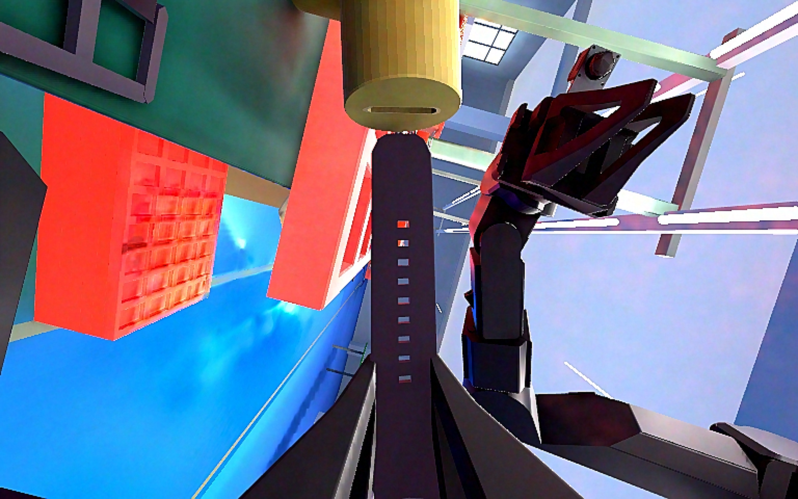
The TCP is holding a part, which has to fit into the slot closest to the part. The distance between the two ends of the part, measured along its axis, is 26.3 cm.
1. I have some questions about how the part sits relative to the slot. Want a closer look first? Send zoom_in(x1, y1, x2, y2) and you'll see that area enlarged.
zoom_in(300, 30, 580, 310)
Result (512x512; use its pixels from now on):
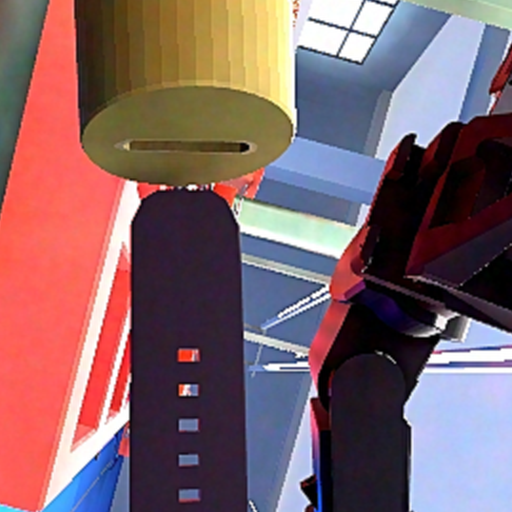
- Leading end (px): [184, 191]

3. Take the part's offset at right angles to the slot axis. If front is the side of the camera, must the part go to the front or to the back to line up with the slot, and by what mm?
To the front, 5.6 mm.

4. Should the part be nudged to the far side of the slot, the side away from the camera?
No
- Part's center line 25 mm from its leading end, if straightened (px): [189, 327]
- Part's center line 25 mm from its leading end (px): [188, 327]
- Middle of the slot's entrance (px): [187, 146]
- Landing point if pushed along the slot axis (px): [183, 160]
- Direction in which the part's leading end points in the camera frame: [-0.03, -1.00, 0.01]

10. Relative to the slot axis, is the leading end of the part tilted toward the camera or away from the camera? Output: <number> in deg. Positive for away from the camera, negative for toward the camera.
2

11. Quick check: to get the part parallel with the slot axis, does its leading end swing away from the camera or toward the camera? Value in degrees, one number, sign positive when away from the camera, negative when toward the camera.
-2
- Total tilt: 2 degrees
